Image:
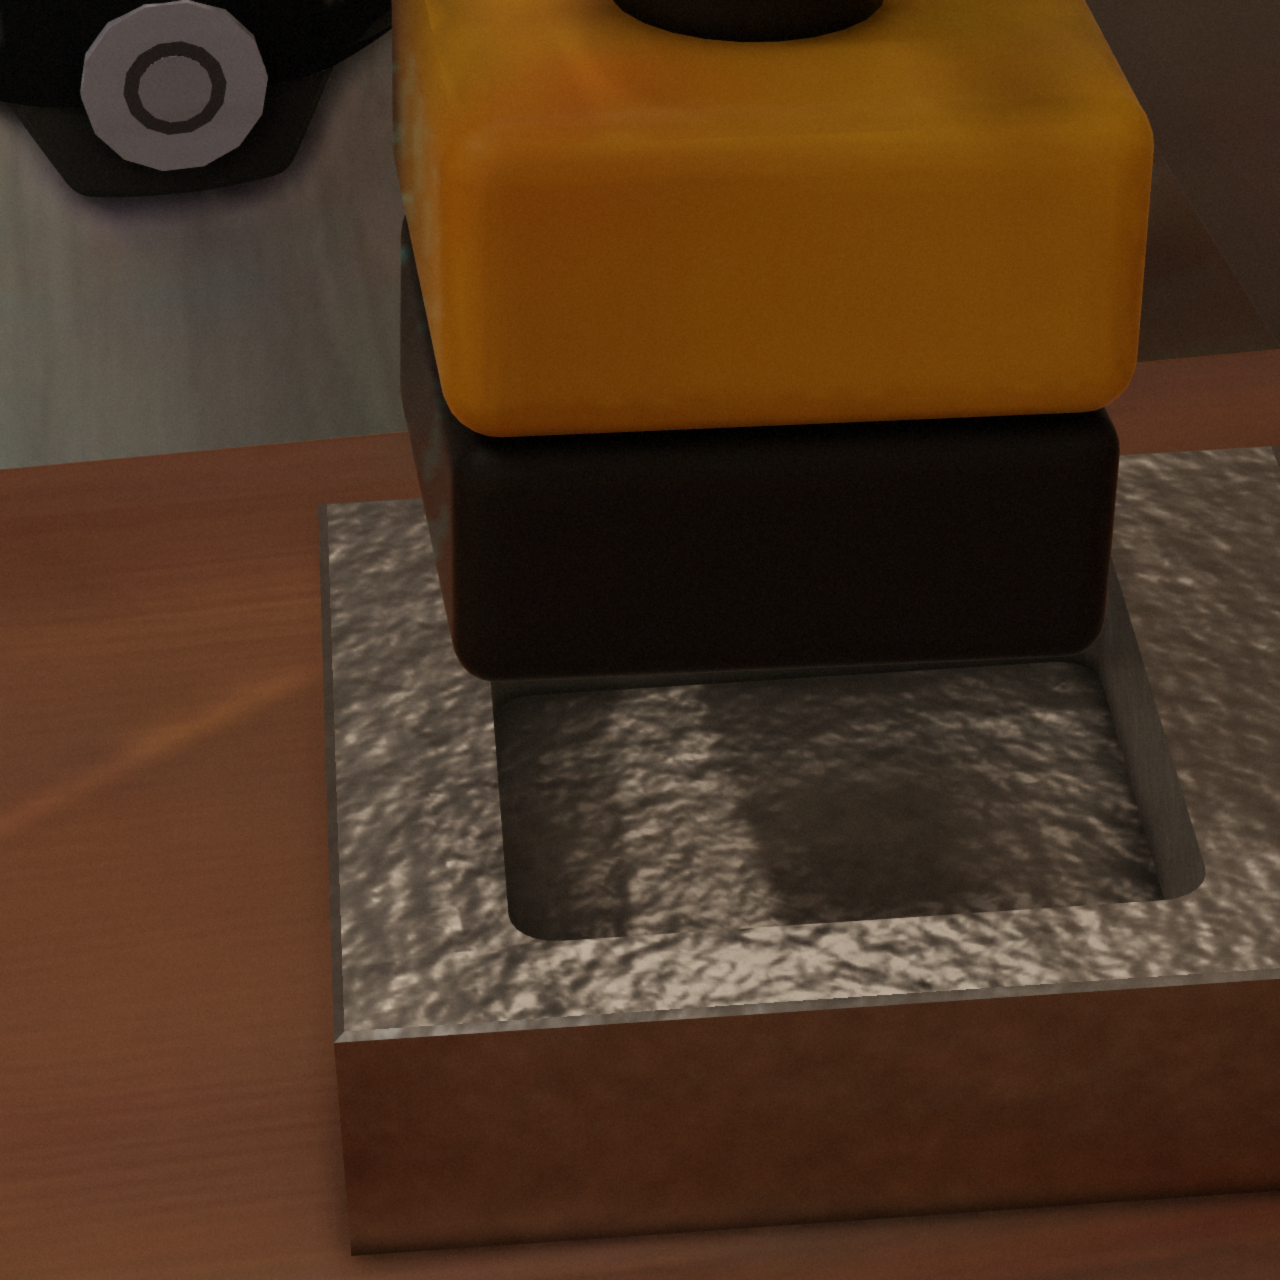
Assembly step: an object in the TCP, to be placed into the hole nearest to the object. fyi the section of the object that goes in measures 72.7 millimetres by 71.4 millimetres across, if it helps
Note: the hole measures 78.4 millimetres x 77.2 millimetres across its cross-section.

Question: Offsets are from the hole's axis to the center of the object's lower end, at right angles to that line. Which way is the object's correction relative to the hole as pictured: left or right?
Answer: Right
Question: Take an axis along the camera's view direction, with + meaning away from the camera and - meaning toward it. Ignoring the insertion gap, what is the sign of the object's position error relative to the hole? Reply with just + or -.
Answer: +
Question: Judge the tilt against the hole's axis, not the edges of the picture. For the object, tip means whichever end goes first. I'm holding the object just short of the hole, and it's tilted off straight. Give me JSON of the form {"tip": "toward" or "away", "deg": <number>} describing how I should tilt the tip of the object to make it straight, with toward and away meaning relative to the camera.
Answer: {"tip": "away", "deg": 5}
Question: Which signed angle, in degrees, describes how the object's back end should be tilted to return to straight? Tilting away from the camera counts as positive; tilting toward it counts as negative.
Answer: -5°
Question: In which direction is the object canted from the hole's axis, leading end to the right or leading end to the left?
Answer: Left
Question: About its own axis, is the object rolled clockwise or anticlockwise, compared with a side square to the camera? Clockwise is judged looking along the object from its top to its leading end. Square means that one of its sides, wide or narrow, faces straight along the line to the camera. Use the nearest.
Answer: Anticlockwise
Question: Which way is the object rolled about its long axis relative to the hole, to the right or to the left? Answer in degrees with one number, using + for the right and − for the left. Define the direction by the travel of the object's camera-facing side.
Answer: 4
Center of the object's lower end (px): (734, 527)
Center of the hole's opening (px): (825, 720)
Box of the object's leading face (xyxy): [401, 385, 1104, 690]
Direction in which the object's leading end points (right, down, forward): [-0.03, 0.87, 0.49]
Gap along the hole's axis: 24.2 mm
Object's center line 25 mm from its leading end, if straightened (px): (732, 339)
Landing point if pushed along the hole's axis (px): (737, 699)
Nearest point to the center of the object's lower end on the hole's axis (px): (826, 547)
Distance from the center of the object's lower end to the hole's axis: 11.3 mm
